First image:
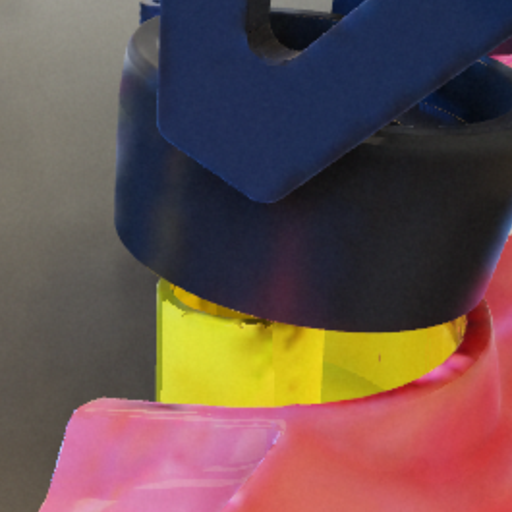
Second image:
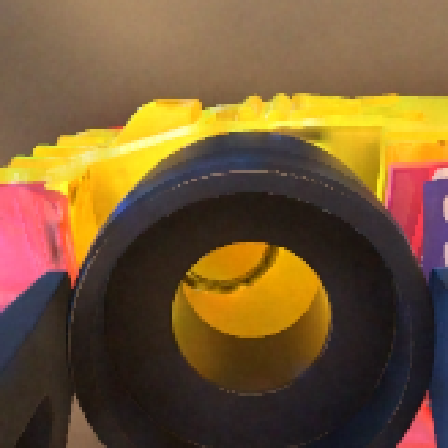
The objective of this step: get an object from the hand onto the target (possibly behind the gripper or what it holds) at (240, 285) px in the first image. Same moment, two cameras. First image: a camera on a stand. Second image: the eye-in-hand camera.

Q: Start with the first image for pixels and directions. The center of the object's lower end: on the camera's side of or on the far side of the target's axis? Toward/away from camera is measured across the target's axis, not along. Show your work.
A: The first image: leading end at (296, 244), target at (240, 285)
The second image: leading end at (250, 270), target at (219, 232)
Let g be the gap along the axis, d the offset away from the first image's camera, and s the offset to the right in the first image
s ≈ 6.3 mm
In the first image it looks 5.2 mm out along the axis: 0.9 g + 0.44 d - 0.01 s = 5.2
In the second image it looks 3.3 mm out along the axis: 0.27 g - 0.68 d + 0.69 s = 3.3
Solving: g = 4.3 mm, d = 3.2 mm
=> far side
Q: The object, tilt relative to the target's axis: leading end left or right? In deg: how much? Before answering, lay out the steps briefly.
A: Leading end at (296, 244)
10 mm back along its center line: (311, 167)
If it were straight, that would be at (299, 167)
The difference has a component of 12.0 px right
At about 8.74 px/mm, that's 12.0 / 8.74 = 1.4 mm
Its rear end leans asin(1.4 / 10) = 8° that way, so its leading end points left
=> left, 8°
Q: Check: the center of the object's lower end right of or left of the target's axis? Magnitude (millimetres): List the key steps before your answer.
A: Leading end at (296, 244), target at (240, 285)
Gap along the axis ≈ 4.3 mm
Pushed straight on, it lands at (294, 276)
Its miss has a component of 53.3 px right
Scale that way ≈ 8.46 px/mm
Offset = 53.3 / 8.46 = 6.3 mm
=> right, 6.3 mm
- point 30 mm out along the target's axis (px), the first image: (248, 45)
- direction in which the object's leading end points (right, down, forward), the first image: [-0.09, 0.91, 0.40]
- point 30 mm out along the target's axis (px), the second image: (193, 295)
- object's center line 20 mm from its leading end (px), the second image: (251, 336)
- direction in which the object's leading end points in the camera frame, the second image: [-0.01, -0.15, 0.99]
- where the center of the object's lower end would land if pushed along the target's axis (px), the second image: (252, 262)
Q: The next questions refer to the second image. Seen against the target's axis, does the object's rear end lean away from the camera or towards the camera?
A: away
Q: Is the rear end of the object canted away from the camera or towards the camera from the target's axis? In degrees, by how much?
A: away, 6°
